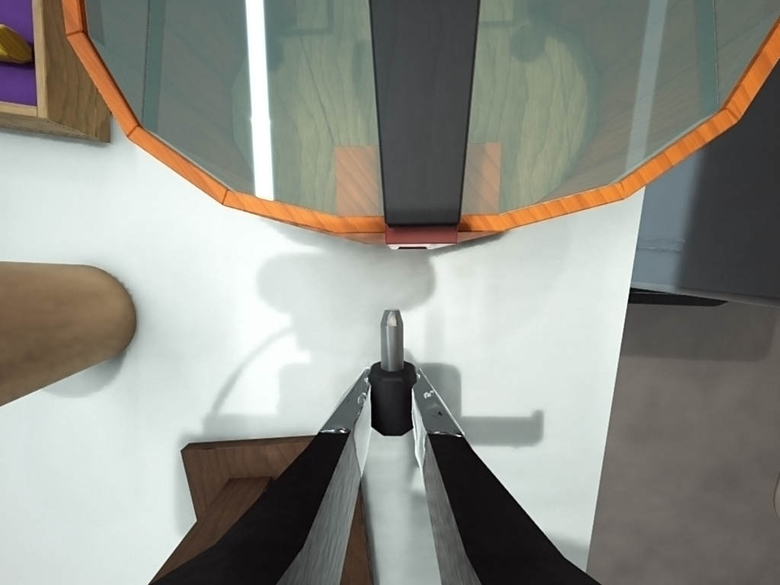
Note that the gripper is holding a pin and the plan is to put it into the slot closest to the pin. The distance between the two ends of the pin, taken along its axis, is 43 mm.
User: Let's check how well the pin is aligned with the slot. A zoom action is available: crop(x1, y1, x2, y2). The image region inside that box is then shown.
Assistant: crop(320, 200, 500, 380)
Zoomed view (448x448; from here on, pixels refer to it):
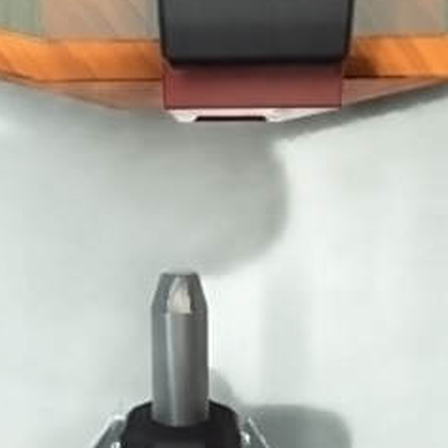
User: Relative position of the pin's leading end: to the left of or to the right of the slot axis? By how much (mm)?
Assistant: Left, 7.7 mm
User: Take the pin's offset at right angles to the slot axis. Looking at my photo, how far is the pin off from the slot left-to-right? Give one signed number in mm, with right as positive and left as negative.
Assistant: -7.7 mm
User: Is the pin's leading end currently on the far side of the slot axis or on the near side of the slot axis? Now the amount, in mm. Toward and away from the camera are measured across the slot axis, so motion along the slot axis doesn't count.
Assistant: Hard to tell from this view: somewhere between 6.0 mm to the near side and 14.0 mm to the far side. I'd look again from closer, or from another side.
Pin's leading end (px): (179,271)
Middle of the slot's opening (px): (234,117)
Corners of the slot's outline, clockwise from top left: (195,115), (285,114), (263,119), (196,120)
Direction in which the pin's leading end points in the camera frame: [-0.01, -0.99, -0.12]
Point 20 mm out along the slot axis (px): (234,266)
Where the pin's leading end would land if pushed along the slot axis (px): (176,119)
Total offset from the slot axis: 7.9 mm
